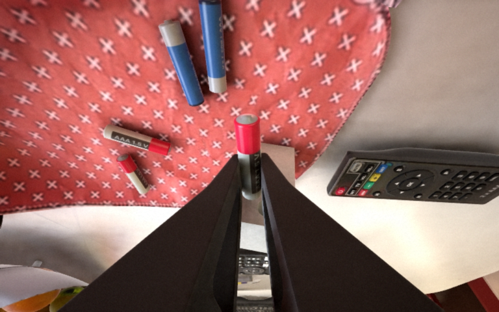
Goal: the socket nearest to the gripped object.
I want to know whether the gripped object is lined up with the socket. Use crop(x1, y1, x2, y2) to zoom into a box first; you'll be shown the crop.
crop(200, 140, 300, 240)
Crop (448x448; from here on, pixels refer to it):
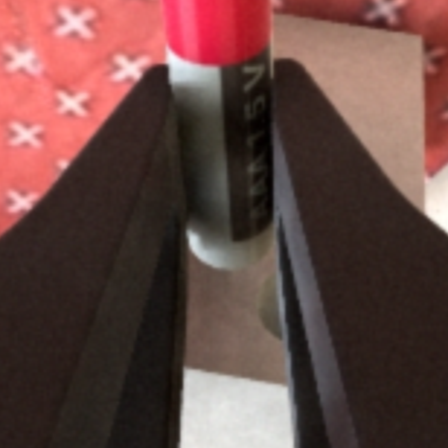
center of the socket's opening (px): (300, 305)
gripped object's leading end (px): (232, 237)
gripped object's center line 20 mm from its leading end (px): (223, 108)
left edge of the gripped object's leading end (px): (189, 232)
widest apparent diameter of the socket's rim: 91 px
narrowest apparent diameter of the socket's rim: 77 px
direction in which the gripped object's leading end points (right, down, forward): [0.05, 0.78, 0.63]
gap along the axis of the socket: 12.1 mm
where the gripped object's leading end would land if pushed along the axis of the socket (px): (224, 294)

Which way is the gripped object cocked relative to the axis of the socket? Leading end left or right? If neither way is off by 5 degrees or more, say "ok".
right

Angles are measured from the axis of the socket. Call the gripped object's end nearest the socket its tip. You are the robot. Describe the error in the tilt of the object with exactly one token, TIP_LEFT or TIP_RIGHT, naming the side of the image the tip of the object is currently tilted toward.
TIP_RIGHT

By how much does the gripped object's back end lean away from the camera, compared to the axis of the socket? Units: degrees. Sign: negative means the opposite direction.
3

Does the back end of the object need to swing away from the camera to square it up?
No

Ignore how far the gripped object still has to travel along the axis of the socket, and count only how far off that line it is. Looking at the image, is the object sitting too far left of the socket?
Yes
